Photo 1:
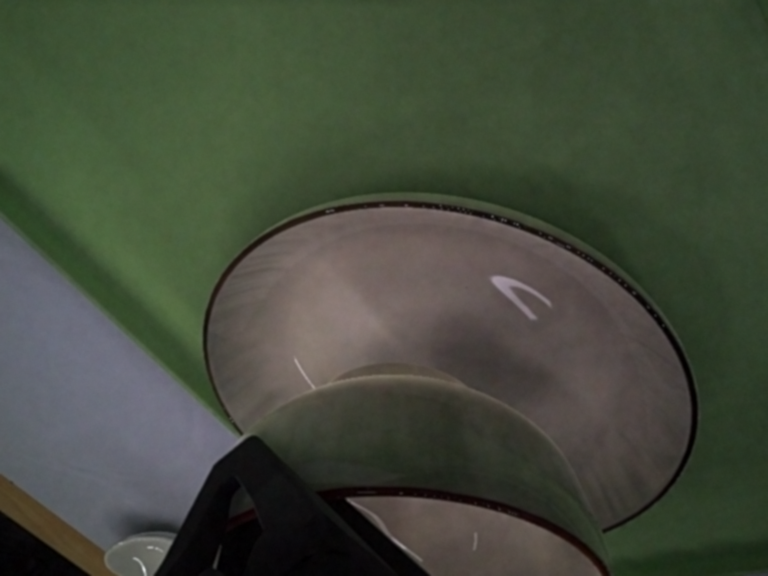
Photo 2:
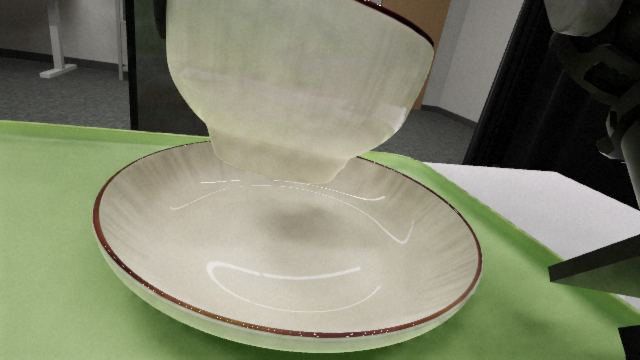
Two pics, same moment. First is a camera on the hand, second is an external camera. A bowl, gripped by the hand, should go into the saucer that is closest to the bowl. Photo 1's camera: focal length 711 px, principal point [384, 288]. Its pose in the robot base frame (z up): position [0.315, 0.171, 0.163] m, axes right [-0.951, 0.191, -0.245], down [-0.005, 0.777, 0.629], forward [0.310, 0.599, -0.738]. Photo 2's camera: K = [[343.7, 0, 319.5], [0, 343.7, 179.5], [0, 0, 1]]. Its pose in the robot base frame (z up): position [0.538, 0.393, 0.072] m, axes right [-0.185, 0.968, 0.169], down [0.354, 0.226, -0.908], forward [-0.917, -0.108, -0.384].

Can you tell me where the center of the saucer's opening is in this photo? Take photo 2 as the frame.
[300, 194]
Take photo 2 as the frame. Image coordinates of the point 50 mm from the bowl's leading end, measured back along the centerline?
[298, 59]
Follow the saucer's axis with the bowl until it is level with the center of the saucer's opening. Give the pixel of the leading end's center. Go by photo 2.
[271, 193]
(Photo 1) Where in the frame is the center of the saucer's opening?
[431, 411]
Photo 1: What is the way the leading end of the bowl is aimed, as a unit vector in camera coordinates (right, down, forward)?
[0.06, -0.65, 0.76]
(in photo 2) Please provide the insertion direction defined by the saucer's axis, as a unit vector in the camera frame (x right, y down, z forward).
[-0.17, 0.91, 0.38]
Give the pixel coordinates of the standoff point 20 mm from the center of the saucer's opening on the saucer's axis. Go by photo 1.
[420, 455]
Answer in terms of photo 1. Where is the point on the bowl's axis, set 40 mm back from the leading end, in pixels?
[392, 525]
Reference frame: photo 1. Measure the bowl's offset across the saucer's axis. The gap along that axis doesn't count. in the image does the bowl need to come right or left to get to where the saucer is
right
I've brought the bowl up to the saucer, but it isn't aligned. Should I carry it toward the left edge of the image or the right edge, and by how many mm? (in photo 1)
The right edge, 10.6 mm
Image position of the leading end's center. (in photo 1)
[398, 418]
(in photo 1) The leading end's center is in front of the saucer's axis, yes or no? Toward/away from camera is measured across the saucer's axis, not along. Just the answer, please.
yes
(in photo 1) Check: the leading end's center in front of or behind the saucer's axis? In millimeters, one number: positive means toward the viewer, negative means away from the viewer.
+10.7
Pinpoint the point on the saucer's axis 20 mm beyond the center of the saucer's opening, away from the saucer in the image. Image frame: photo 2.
[306, 158]
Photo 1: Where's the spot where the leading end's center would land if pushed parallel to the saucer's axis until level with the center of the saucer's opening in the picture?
[408, 384]
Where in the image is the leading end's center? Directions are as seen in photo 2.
[275, 164]
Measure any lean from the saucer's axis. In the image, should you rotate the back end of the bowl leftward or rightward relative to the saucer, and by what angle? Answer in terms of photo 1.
Leftward, 11°
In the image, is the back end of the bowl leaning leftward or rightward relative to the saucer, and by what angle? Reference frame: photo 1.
Rightward, 11°
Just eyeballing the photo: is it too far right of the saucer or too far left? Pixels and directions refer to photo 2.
It's too far left.
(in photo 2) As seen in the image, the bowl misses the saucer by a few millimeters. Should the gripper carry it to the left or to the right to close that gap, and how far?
To the right, 14.6 mm
